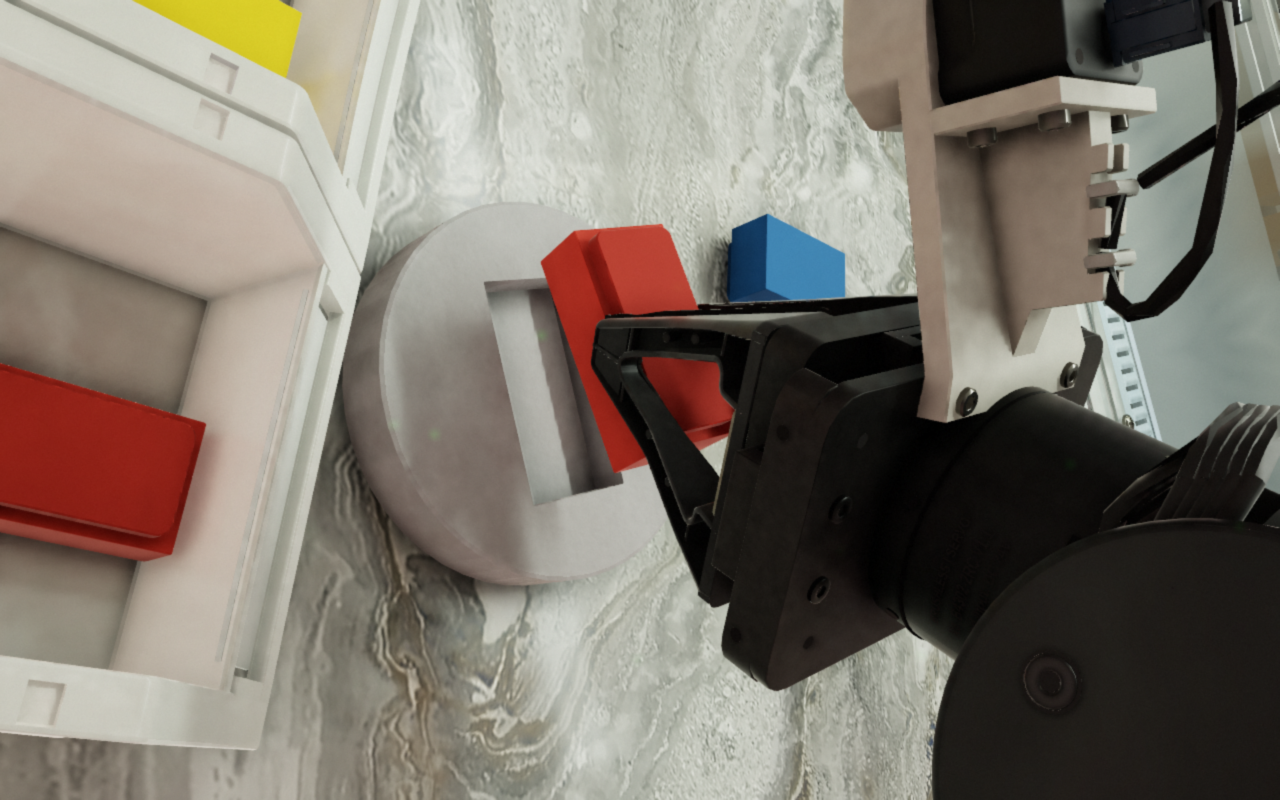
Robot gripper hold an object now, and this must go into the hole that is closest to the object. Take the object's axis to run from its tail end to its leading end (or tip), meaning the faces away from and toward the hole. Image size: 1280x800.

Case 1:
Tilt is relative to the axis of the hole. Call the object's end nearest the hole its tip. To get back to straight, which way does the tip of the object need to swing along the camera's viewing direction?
Toward the camera
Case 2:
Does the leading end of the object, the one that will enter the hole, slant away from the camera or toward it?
away
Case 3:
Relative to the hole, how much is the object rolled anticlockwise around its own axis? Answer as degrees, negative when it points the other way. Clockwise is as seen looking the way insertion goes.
1
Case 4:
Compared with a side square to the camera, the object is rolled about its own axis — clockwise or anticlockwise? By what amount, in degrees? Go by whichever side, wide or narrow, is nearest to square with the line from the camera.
Clockwise, 19°
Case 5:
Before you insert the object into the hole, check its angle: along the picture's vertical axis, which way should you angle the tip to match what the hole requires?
Up
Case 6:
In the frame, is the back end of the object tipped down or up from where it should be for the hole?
up
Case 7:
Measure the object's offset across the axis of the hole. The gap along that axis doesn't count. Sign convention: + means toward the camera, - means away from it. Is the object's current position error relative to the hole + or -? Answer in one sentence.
The error is -.
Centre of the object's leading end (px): (620, 357)
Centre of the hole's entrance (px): (556, 385)
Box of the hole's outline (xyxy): [483, 275, 623, 506]
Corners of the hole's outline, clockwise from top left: (483, 281), (576, 275), (623, 483), (533, 506)
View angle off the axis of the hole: 39°
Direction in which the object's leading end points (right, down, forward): [-0.55, 0.34, 0.77]
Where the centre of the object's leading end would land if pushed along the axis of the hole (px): (557, 379)
